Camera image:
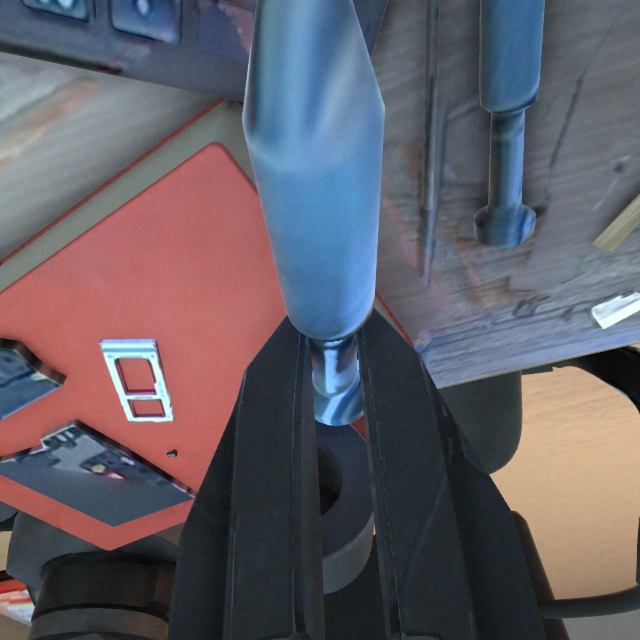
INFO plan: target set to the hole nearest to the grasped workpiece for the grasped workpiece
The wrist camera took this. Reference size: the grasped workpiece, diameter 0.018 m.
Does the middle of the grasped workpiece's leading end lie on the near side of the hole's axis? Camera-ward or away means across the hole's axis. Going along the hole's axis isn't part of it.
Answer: no

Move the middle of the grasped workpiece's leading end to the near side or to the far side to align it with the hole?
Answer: near side

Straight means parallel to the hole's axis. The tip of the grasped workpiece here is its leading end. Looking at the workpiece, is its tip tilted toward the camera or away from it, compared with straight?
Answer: away

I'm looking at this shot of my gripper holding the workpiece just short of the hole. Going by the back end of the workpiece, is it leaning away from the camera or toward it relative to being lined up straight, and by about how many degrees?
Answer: Toward the camera, 5.6°

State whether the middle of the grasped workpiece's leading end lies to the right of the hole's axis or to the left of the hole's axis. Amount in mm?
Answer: right, 11.5 mm

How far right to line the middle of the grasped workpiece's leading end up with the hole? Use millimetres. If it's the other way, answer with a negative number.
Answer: -11.5

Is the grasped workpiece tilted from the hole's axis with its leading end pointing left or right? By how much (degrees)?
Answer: 0.0°

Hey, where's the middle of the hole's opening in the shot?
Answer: (301, 478)

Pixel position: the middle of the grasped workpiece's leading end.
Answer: (336, 389)

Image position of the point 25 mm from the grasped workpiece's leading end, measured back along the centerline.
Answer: (334, 340)

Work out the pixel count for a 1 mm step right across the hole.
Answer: 4.5

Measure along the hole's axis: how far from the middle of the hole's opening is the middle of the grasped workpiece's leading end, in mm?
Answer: 8.6 mm

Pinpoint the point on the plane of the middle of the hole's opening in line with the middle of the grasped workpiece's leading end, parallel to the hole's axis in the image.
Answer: (338, 405)

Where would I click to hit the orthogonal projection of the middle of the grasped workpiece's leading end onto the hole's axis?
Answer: (297, 465)

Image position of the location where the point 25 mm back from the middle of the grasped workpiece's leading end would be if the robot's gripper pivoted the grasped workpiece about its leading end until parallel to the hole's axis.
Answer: (331, 329)
